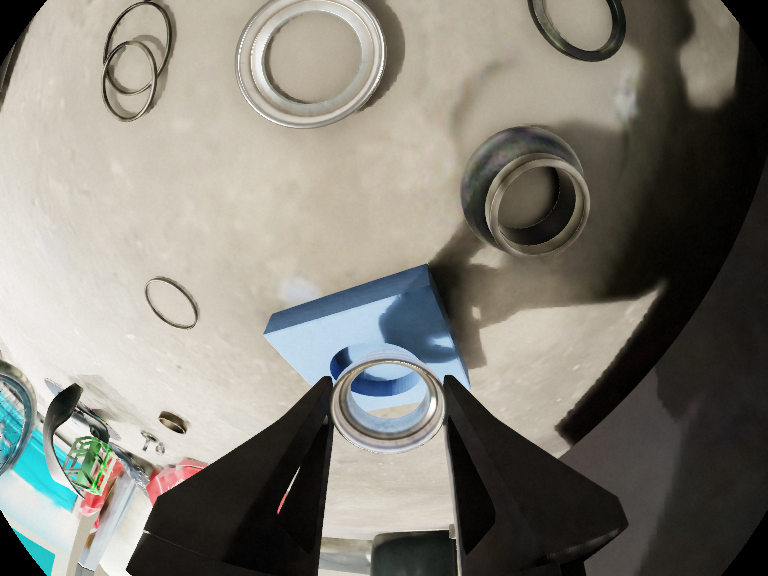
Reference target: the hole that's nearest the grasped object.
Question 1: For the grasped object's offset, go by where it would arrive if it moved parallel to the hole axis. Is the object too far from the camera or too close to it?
Too close to the camera, by 16.8 mm.

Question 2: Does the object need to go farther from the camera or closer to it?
Farther from the camera, by 16.8 mm.

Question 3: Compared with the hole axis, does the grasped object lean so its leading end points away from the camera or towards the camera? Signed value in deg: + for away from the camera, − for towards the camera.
26.7
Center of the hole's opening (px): [376, 372]
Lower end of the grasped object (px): [388, 387]
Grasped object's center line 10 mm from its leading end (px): [388, 400]
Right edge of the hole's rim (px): [422, 374]
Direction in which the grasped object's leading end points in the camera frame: [0.02, -0.20, 0.98]
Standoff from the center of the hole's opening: 18.9 mm
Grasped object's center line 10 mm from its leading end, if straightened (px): [387, 408]
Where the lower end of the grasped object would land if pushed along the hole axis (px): [389, 351]
